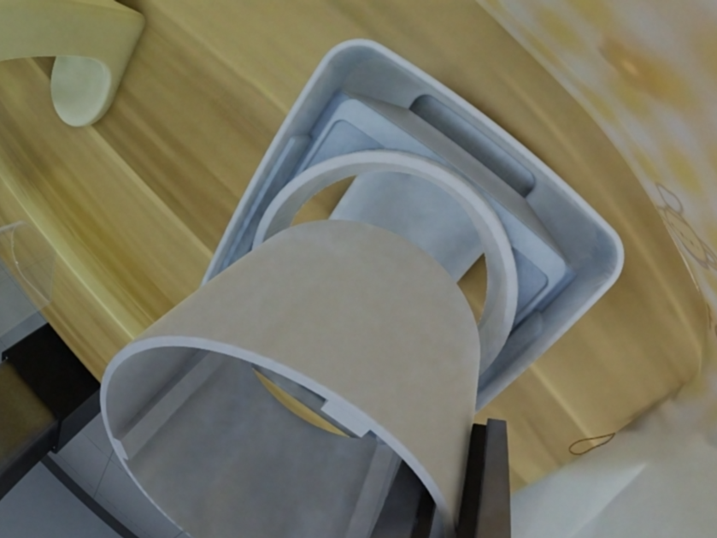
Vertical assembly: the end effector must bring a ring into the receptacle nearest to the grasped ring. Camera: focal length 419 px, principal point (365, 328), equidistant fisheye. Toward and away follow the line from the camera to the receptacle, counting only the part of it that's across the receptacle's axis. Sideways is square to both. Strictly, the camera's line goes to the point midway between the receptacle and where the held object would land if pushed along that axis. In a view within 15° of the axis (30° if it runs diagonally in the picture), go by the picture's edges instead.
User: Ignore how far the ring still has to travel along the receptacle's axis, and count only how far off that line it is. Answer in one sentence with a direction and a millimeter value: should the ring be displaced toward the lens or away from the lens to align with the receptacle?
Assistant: It should be displaced 22 mm toward the lens.
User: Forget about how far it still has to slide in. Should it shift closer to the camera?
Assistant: Yes
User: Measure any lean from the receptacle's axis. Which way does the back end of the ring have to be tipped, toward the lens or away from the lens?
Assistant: Toward the lens
